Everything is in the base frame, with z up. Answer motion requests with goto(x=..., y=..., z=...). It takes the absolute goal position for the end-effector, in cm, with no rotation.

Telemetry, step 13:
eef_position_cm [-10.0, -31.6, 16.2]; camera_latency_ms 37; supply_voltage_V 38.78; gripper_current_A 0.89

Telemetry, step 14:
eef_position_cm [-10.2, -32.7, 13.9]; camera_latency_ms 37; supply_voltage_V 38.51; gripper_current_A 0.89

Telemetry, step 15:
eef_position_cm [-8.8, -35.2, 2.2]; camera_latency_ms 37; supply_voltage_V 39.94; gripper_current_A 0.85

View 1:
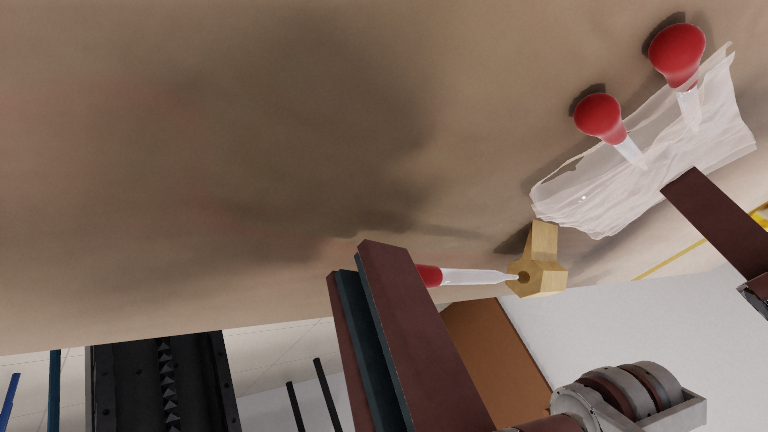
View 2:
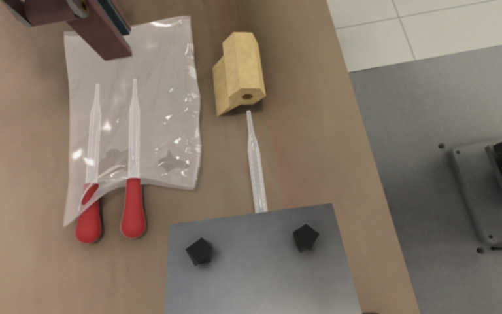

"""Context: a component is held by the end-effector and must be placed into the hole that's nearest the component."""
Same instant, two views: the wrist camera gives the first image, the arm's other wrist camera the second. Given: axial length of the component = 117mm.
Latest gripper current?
0.85 A
